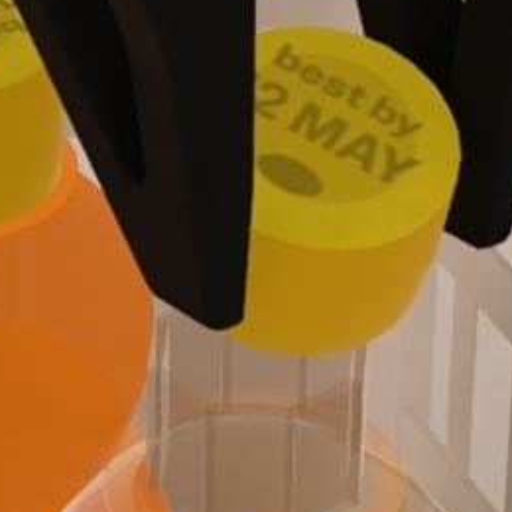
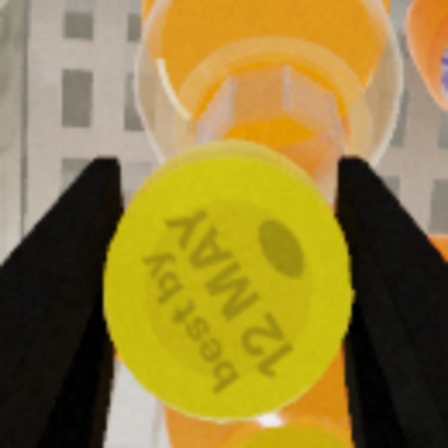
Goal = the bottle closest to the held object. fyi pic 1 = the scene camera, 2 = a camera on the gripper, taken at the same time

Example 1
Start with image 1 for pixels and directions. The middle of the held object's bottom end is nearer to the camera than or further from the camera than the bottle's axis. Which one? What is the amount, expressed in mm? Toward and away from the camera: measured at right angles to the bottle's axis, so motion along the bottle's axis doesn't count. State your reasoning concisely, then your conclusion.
Image 1: leading end at [289, 242], bottle at [258, 349]
Image 2: leading end at [228, 248], bottle at [273, 182]
Let g be the gap along the axis, d the offset away from image 1's camera, and s the offset to the right in image 1
s ≈ 2.9 mm
In image 1 it looks 10.7 mm out along the axis: 0.82 g + 0.58 d = 10.7
In image 2 it looks -6.3 mm across the axis (right is positive): -0.54 d - 0.84 s = -6.3
Solving: g = 8.0 mm, d = 7.2 mm
Final answer: Further, 7.2 mm
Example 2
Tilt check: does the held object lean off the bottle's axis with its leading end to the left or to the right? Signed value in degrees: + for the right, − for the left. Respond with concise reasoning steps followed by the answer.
Leading end at [289, 242]
10 mm back along its center line: [307, 182]
If it were straight, that would be at [291, 158]
The difference has a component of 15.8 px to the right
At about 10.15 px/mm, that's 15.8 / 10.15 = 1.6 mm
Its rear end leans asin(1.6 / 10) = 9° that way, so its leading end points to the left
Final answer: -9
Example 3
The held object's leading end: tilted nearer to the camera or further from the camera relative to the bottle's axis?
Further
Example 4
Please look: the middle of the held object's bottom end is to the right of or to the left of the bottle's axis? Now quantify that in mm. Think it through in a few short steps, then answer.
Leading end at [289, 242], bottle at [258, 349]
Gap along the axis ≈ 8.1 mm
Pushed straight on, it lands at [288, 309]
Its miss has a component of 28.6 px to the right
Scale that way ≈ 9.95 px/mm
Offset = 28.6 / 9.95 = 2.9 mm
Final answer: Right, 2.9 mm
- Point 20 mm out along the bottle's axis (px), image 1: [262, 181]
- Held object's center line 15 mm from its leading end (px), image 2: [228, 279]
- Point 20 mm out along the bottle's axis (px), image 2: [278, 272]
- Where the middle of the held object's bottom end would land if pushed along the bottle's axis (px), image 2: [230, 214]
